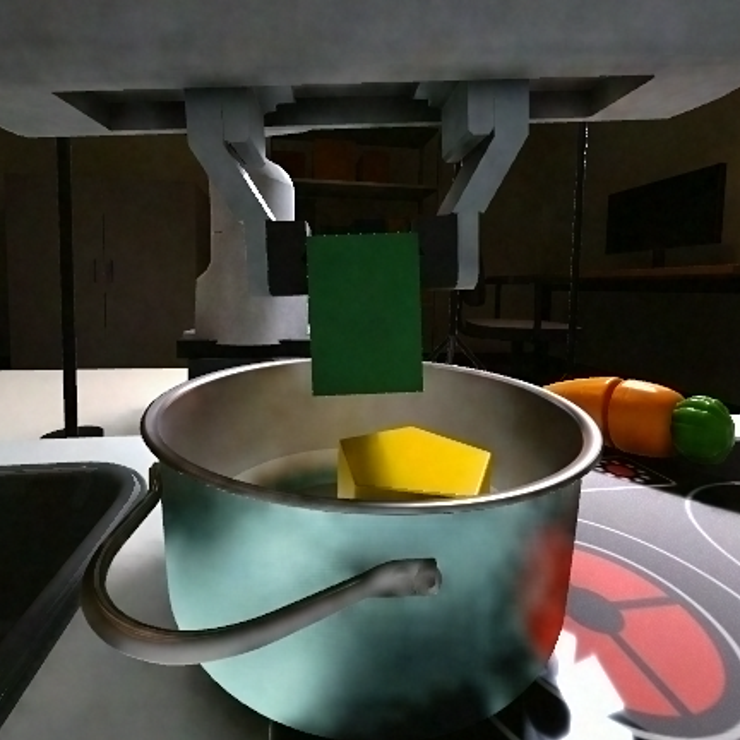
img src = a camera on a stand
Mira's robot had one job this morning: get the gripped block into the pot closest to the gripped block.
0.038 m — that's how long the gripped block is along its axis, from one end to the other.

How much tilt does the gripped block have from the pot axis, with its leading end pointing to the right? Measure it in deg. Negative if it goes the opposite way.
+3
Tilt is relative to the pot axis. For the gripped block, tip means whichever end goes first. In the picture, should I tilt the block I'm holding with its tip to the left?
Yes
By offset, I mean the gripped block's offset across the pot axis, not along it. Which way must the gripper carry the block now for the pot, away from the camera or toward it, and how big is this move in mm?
Away from the camera, 7 mm.
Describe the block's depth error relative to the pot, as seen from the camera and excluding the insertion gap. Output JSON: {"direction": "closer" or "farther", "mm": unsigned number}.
{"direction": "closer", "mm": 7}
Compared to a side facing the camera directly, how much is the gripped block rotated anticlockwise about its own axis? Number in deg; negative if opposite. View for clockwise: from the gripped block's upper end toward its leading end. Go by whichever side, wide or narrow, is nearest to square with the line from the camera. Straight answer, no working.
+4
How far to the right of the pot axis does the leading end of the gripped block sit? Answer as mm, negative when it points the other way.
-1
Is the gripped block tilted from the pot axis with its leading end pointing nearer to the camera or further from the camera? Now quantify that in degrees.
Nearer, 1°
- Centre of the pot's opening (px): (364, 393)
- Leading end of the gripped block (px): (362, 377)
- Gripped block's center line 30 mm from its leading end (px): (358, 271)
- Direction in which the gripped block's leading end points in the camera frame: [0.04, 1.00, 0.03]
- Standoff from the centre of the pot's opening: 7 mm
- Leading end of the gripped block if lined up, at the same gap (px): (364, 372)
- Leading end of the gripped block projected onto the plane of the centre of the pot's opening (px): (362, 400)
